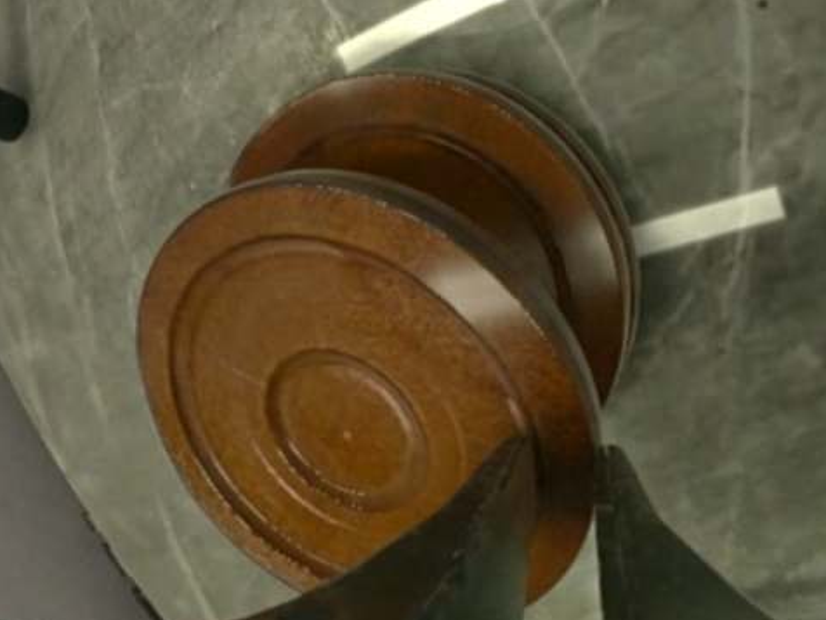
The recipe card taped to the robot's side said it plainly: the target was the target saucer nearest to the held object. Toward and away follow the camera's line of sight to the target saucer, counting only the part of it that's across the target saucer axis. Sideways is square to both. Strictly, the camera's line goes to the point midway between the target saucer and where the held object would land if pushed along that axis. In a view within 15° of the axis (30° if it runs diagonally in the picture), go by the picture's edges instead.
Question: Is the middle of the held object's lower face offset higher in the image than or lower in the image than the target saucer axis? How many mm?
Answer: 11.5 mm lower
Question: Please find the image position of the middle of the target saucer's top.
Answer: (396, 305)
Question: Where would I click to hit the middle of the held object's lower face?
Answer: (358, 415)
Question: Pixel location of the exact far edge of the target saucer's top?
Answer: (289, 421)
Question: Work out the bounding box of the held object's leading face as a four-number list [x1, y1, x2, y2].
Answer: [166, 167, 605, 598]
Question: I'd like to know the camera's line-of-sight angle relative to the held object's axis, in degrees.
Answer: 43
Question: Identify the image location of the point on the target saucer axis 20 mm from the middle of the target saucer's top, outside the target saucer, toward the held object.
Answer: (358, 340)
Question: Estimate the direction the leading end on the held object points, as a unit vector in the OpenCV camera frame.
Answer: [0.20, -0.42, 0.89]
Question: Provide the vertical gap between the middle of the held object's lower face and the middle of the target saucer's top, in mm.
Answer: 27.7
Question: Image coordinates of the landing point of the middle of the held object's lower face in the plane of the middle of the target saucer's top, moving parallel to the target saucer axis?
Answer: (408, 358)
